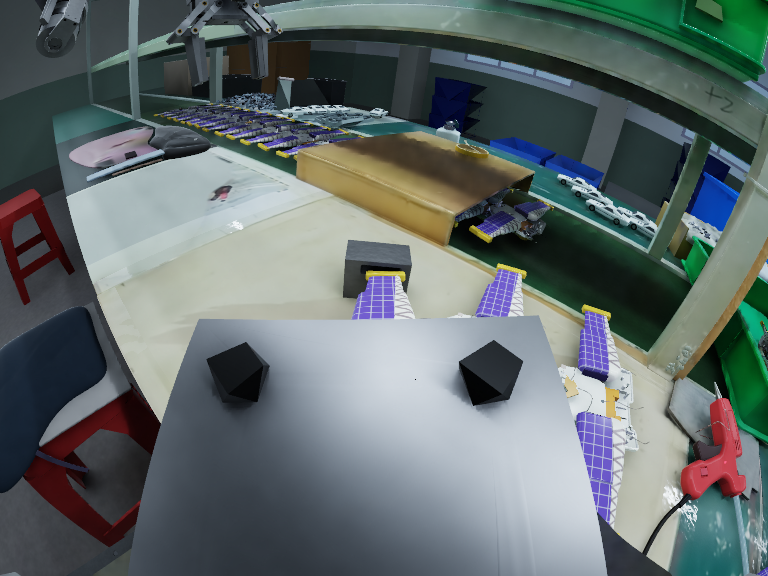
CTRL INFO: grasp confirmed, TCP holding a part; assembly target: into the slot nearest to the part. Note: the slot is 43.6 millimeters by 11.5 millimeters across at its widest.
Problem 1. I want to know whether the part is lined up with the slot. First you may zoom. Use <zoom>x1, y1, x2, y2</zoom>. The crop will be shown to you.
<zoom>320, 230, 440, 350</zoom>
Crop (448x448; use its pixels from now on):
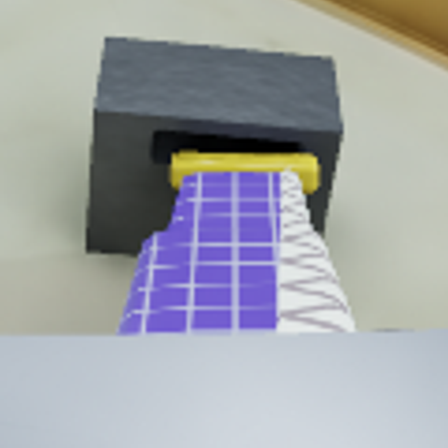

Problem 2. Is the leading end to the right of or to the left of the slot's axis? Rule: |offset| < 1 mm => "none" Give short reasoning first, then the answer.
Leading end at (244, 165), slot at (227, 152)
Gap along the axis ≈ 4.3 mm
Pushed straight in, it lands at (244, 156)
Its miss has a component of 16.3 px to the right
Scale that way ≈ 3.54 px/mm
Offset = 16.3 / 3.54 = 4.6 mm
Final answer: Right

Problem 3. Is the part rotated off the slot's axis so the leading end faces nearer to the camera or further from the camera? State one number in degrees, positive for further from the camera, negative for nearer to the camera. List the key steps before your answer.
If it were straight, the part would be seen about 35° from end-on
It's seen about 22° from end-on
Its tail end leans 35 - 22 = 13° nearer to the camera, so its leading end points further from the camera
Final answer: 13

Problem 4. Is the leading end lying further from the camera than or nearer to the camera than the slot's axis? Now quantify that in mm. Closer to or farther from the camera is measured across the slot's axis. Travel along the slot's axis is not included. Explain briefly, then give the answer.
Leading end at (244, 165), slot at (227, 152)
Gap along the axis ≈ 4.3 mm
Pushed straight in, it lands at (244, 156)
Its miss has a component of 4.1 px further from the camera
Scale that way ≈ 2.9 px/mm
Offset = 4.1 / 2.9 = 1.4 mm
Final answer: 1.4 mm further

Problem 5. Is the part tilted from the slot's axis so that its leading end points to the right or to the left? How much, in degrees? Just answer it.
0°

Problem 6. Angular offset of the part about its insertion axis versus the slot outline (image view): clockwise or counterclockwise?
counterclockwise

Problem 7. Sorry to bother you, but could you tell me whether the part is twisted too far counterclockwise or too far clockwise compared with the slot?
Counterclockwise

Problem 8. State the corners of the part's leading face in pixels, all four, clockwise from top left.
(172, 150), (316, 153), (315, 180), (172, 177)

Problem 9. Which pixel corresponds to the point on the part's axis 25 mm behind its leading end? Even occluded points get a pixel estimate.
(245, 200)

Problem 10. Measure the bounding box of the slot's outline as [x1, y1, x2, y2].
[149, 128, 307, 176]

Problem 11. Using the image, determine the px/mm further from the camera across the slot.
2.9

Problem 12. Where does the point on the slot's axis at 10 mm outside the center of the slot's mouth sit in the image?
(228, 173)

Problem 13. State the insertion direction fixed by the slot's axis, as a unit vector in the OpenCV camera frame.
[-0.01, -0.61, 0.79]
